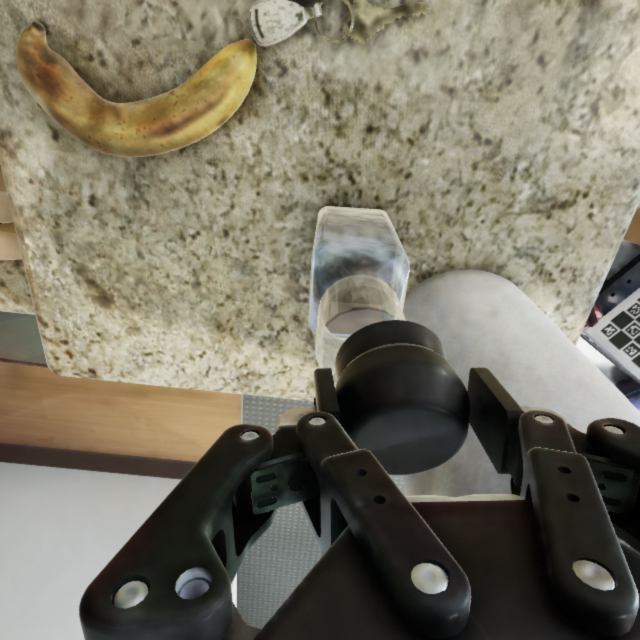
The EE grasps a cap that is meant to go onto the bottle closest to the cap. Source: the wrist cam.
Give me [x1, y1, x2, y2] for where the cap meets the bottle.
[250, 210, 510, 470]
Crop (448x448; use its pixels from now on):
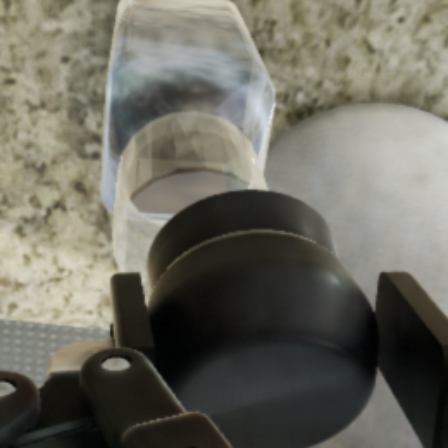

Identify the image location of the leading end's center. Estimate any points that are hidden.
(240, 262)

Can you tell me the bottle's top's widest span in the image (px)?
164 px

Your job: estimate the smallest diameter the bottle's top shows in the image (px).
138 px

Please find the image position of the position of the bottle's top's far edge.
(207, 311)

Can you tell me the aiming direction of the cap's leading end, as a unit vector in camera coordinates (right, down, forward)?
[-0.02, -0.62, 0.79]

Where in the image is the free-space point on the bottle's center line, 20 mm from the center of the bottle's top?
(201, 289)

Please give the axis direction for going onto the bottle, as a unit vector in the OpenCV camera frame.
[0.03, -0.46, 0.89]

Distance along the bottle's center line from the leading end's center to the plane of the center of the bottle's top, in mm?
6.3 mm

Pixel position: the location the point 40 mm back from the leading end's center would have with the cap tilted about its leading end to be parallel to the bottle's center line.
(262, 368)

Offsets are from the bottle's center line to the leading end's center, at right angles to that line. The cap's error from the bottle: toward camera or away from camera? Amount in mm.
Away from camera, 3.1 mm.

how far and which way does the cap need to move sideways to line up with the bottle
10.5 mm left

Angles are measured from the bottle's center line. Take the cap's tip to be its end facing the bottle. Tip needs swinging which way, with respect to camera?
Away from the camera.

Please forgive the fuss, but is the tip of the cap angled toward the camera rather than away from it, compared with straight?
Yes
